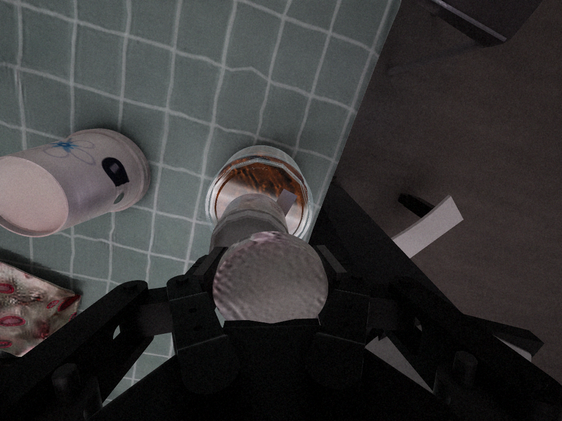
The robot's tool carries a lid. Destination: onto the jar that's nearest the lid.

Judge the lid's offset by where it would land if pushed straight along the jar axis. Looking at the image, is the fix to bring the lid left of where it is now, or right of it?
The fix is to bring it left.

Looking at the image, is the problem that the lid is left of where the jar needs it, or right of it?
It's right of it.

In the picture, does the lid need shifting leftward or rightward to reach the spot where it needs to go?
It needs shifting leftward.
